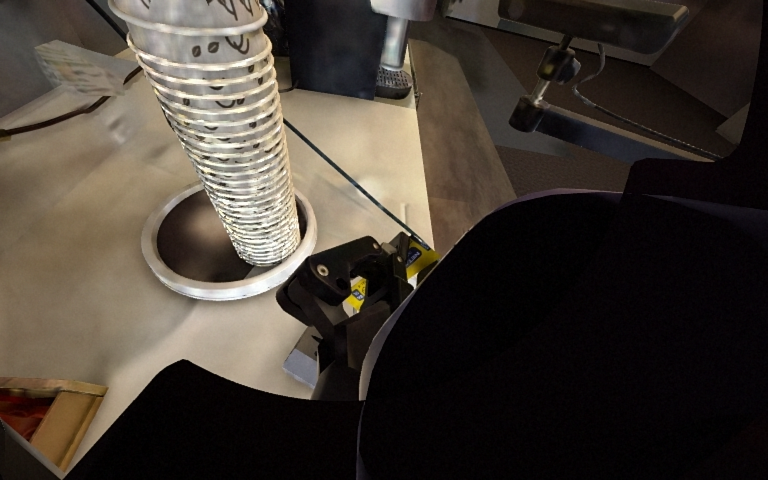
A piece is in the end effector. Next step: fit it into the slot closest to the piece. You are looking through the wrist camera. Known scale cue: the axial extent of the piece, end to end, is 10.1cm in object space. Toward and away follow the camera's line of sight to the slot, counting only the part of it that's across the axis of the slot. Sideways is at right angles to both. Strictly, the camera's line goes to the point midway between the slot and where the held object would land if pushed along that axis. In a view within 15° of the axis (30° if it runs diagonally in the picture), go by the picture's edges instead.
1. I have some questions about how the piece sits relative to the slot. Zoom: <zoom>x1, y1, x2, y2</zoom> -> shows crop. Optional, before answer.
<zoom>280, 200, 490, 410</zoom>
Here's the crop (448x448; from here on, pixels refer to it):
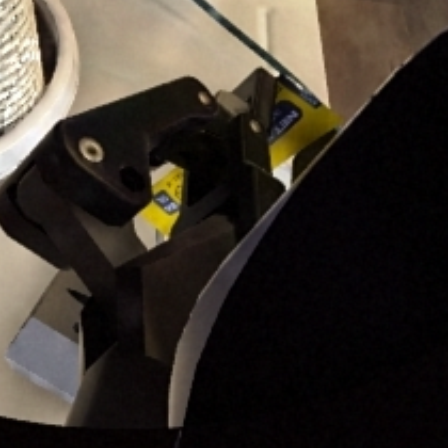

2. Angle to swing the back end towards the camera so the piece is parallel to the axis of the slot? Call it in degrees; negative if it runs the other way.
-2

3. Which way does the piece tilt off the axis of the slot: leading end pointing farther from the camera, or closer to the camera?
farther

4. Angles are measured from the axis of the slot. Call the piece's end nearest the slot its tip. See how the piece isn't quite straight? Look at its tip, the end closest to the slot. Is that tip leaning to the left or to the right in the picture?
Left
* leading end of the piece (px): (153, 225)
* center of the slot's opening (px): (91, 304)
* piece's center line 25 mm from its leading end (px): (187, 197)
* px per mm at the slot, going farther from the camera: 1.7
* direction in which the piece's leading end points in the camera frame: [-0.65, 0.59, 0.48]
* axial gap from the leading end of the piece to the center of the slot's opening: 67.8 mm
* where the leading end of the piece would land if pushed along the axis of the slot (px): (88, 305)
